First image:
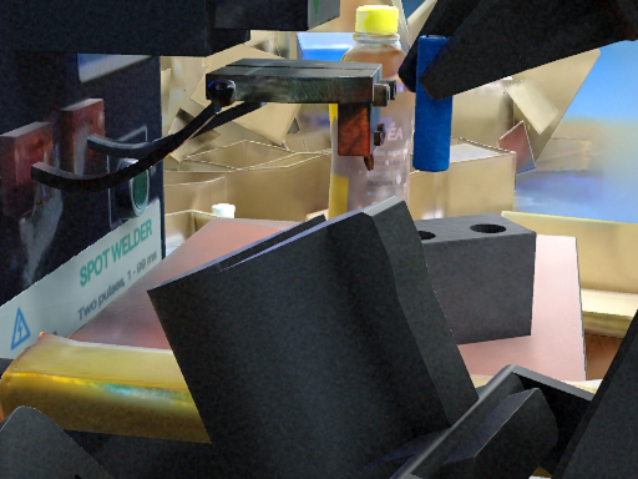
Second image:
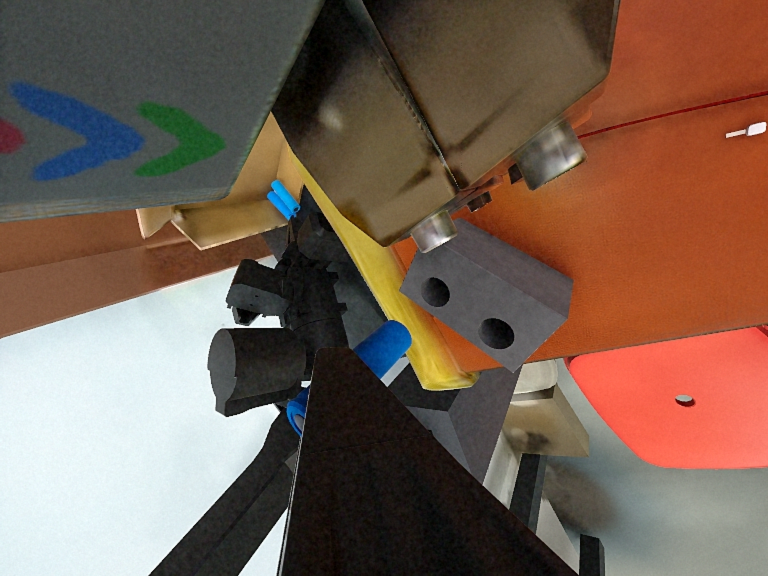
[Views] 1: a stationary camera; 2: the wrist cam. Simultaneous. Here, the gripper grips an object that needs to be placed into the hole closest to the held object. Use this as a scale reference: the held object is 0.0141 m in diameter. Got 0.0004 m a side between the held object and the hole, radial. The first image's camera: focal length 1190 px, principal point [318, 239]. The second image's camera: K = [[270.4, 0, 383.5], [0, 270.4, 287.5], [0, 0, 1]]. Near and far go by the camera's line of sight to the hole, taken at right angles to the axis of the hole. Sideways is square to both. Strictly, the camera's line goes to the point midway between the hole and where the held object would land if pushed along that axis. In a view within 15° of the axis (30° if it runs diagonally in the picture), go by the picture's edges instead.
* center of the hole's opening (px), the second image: [434, 292]
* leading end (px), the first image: [430, 168]
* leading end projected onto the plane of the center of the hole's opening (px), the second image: [428, 306]
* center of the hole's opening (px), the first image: [416, 235]
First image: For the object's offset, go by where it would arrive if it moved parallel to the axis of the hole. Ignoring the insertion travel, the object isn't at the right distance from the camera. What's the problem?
It's too close to the camera.
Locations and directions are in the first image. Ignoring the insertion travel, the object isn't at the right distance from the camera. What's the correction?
Move it farther from the camera.
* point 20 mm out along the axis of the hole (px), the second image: [413, 309]
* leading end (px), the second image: [397, 334]
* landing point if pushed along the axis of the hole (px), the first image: [428, 240]
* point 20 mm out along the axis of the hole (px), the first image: [418, 186]
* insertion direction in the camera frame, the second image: [0.57, -0.35, 0.74]
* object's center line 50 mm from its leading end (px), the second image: [301, 425]
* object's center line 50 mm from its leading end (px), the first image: [437, 37]
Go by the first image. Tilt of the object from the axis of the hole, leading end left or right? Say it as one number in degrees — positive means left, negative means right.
1
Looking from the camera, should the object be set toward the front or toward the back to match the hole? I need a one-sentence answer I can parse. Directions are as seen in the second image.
It should be set toward the front.
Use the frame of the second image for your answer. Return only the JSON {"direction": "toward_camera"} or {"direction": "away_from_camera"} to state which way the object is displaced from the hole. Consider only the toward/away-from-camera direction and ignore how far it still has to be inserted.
{"direction": "away_from_camera"}
